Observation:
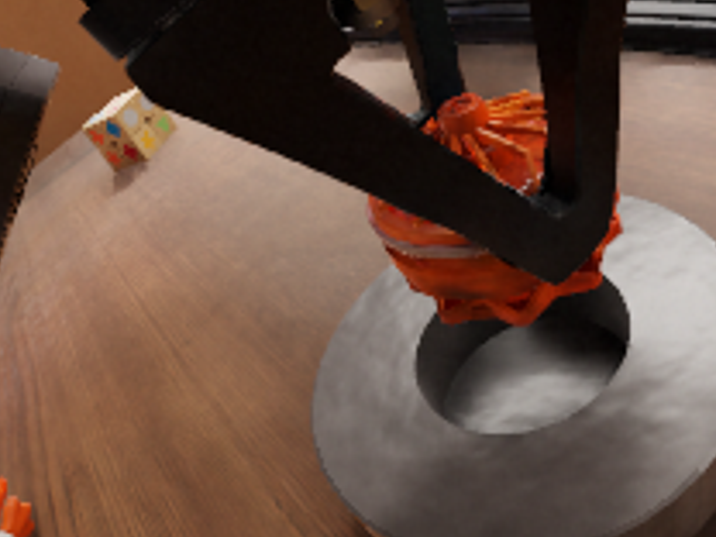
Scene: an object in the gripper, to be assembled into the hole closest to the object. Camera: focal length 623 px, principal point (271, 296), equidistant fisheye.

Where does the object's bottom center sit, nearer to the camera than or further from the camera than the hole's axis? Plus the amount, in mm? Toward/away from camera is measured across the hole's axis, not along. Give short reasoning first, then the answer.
Bottom at (513, 247), hole at (519, 337)
Gap along the axis ≈ 19.3 mm
Pushed straight in, it lands at (534, 307)
Its miss has a component of 22.1 px further from the camera
Scale that way ≈ 2.99 px/mm
Offset = 22.1 / 2.99 = 7.4 mm
=> further, 7.4 mm

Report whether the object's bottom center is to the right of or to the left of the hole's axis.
right

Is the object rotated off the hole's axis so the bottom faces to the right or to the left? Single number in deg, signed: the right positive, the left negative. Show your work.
Bottom at (513, 247)
30 mm back along its center line: (470, 132)
If it were straight, that would be at (467, 134)
The difference has a component of 2.8 px to the right
At about 5.03 px/mm, that's 2.8 / 5.03 = 0.6 mm
Its upper end leans asin(0.6 / 30) = 1° that way, so its bottom points to the left
=> -1

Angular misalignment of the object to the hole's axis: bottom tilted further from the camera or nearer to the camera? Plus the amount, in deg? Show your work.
If it were straight, the object would be seen about 52° from end-on
It's seen about 53° from end-on
Its upper end leans 53 - 52 = 1° further from the camera, so its bottom points nearer to the camera
=> nearer, 1°

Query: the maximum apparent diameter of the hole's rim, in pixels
224 px

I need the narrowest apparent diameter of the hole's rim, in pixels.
164 px

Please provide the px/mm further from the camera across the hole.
3.1

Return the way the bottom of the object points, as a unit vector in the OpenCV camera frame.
[0.48, 0.71, 0.52]

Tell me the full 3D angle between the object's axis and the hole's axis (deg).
1°
